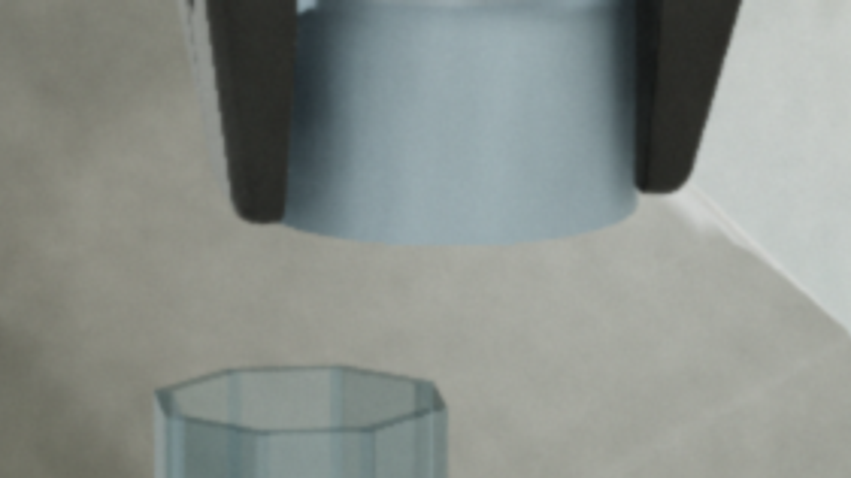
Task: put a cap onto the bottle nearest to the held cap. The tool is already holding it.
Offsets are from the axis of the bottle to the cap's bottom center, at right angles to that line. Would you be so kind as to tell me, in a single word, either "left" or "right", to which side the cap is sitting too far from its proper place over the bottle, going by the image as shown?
right
